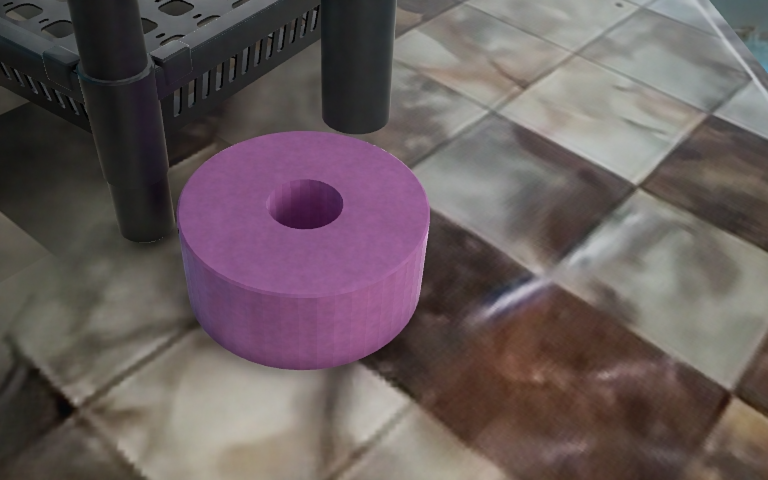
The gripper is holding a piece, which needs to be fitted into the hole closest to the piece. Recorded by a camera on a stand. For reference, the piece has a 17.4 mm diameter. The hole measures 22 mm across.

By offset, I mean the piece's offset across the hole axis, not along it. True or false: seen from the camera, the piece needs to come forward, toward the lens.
False
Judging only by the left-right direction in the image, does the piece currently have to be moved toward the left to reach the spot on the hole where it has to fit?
Yes
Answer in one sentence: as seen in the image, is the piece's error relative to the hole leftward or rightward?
Its error is rightward.
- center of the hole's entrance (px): (305, 203)
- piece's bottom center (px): (355, 114)
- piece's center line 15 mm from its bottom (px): (357, 63)
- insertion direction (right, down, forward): [-0.06, 0.72, 0.69]
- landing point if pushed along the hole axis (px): (351, 212)
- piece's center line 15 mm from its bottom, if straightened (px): (357, 63)
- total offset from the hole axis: 13.8 mm
